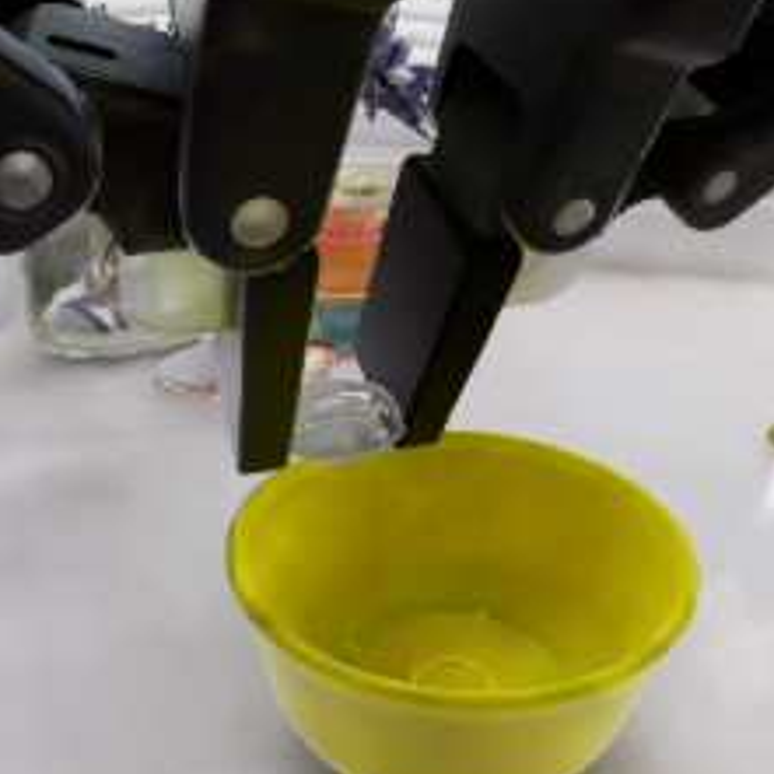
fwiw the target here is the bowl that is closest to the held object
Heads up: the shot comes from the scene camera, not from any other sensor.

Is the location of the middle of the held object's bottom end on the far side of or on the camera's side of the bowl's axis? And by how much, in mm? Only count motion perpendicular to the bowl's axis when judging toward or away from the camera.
14.7 mm to the far side
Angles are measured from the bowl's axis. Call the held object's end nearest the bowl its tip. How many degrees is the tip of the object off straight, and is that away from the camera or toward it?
3°, toward the camera
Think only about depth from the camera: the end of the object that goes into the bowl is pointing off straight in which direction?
Toward the camera
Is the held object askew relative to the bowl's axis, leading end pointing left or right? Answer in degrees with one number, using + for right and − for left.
+1
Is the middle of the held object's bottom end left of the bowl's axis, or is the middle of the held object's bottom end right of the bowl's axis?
left
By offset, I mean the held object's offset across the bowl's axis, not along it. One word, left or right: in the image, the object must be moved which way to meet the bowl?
right
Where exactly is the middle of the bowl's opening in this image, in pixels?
(466, 524)
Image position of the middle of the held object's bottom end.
(336, 440)
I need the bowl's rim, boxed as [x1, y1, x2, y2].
[240, 431, 686, 686]
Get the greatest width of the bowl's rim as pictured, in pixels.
449
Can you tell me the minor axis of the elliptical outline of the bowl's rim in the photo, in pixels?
254
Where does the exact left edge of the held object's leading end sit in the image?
(272, 440)
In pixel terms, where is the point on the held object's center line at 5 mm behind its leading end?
(335, 406)
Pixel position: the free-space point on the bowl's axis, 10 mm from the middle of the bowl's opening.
(472, 452)
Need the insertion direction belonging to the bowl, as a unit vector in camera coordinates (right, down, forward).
[-0.06, 0.88, 0.47]
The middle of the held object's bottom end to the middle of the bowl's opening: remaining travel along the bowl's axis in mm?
4.1 mm
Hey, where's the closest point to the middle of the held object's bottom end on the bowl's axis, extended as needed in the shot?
(468, 495)
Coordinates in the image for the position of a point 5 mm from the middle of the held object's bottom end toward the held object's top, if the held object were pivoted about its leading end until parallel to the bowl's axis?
(336, 407)
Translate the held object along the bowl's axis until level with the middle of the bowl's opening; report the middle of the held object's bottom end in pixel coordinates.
(337, 466)
